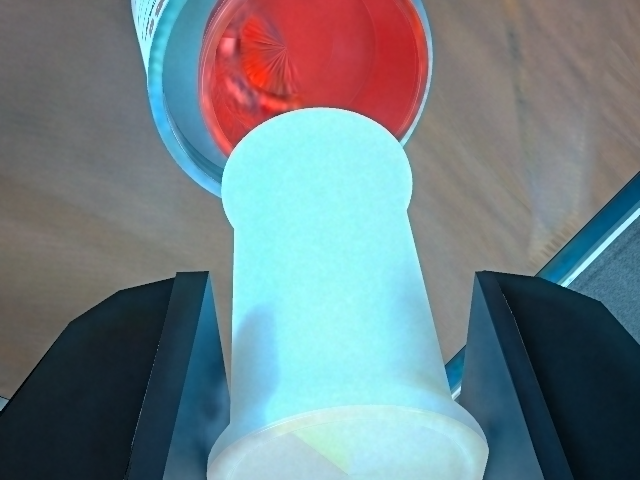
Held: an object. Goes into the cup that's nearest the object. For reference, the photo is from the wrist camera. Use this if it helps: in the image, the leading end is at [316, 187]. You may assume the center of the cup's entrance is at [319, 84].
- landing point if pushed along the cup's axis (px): [268, 109]

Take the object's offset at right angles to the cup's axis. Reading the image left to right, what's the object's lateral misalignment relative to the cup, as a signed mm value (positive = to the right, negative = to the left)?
-10.5 mm

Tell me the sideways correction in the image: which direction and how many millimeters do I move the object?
Right, 10.5 mm
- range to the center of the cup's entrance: 13.5 cm
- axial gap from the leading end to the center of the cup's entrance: 34.2 mm

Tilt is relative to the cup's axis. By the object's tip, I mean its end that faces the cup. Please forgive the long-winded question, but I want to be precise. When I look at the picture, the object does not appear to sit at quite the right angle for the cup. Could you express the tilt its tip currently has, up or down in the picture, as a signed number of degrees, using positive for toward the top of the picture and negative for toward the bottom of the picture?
+11°

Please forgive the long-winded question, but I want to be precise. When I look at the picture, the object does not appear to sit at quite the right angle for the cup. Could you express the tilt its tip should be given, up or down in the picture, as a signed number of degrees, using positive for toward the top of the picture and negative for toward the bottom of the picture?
-11°
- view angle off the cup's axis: 25 degrees
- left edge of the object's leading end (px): [221, 187]

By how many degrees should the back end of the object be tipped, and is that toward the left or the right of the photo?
12°, toward the right.

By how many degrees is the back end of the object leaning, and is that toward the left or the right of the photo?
12°, toward the left.

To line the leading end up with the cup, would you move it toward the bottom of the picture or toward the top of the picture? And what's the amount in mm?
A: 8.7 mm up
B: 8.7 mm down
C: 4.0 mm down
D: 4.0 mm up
D
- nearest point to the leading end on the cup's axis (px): [381, 155]
